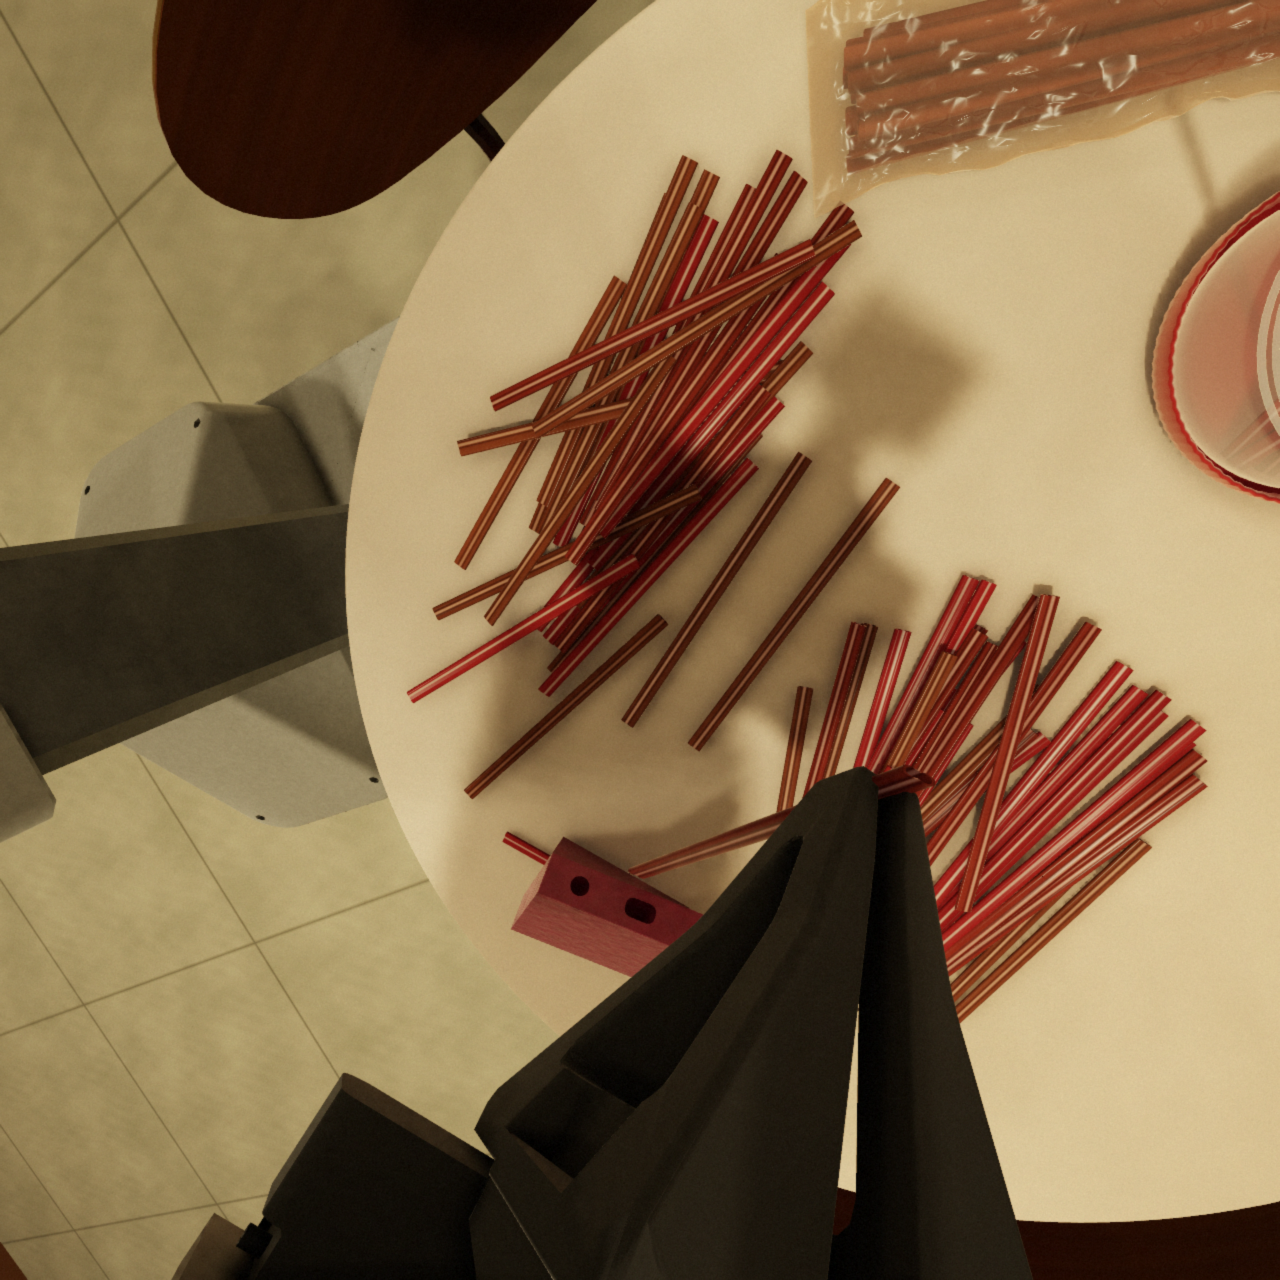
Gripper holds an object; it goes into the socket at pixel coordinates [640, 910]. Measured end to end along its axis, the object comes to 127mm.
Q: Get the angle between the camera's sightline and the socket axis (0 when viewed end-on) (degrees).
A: 22 deg
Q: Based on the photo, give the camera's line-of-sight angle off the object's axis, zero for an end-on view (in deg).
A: 21 deg
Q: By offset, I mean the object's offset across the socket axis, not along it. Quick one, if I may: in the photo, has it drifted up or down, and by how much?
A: Up, 5.4 mm
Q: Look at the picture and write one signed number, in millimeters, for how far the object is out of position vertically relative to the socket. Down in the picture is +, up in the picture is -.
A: -5.4 mm
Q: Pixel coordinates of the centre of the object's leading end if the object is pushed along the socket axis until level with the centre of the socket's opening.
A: (616, 891)
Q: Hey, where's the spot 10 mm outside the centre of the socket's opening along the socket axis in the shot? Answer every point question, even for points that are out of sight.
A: (649, 903)
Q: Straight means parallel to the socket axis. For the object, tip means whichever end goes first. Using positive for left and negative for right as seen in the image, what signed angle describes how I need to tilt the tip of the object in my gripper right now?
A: -3°
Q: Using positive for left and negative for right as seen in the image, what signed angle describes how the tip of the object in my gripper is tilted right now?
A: 3°
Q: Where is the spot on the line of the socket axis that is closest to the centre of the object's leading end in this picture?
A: (662, 893)
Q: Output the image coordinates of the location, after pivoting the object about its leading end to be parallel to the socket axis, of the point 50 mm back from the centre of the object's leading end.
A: (695, 819)
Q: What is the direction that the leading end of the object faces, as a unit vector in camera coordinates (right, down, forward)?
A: [-0.34, 0.40, 0.85]
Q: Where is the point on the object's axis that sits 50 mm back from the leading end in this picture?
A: (706, 849)
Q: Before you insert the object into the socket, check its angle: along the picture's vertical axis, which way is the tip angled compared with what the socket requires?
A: Up
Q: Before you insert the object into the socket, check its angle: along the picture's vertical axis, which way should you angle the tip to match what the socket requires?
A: Down
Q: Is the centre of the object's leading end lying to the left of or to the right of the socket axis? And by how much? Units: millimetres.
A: left, 8.2 mm
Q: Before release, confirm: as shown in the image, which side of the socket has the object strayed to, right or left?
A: Left
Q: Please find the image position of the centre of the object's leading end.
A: (636, 873)
